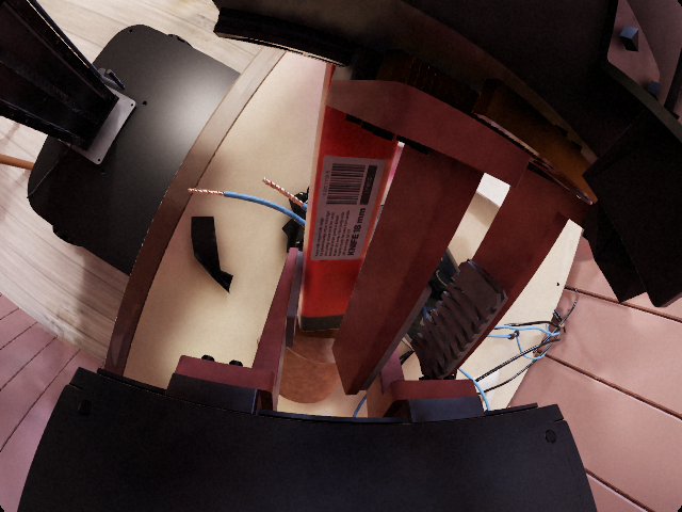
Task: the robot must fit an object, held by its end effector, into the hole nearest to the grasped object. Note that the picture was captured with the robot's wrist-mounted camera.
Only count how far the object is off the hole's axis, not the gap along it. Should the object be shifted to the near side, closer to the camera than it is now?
Yes
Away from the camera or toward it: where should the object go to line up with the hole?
Toward it
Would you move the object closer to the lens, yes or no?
Yes
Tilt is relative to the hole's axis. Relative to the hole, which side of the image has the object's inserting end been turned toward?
Right
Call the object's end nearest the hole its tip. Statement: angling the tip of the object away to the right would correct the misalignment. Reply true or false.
false
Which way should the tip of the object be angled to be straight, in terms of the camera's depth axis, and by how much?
Toward the camera, 15°
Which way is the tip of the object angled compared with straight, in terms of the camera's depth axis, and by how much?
Away from the camera, 15°
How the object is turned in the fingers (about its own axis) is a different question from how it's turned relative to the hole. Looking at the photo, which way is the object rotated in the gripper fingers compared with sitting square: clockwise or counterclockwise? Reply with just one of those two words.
counterclockwise
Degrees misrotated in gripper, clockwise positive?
-13°
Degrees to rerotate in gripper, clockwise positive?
+13°
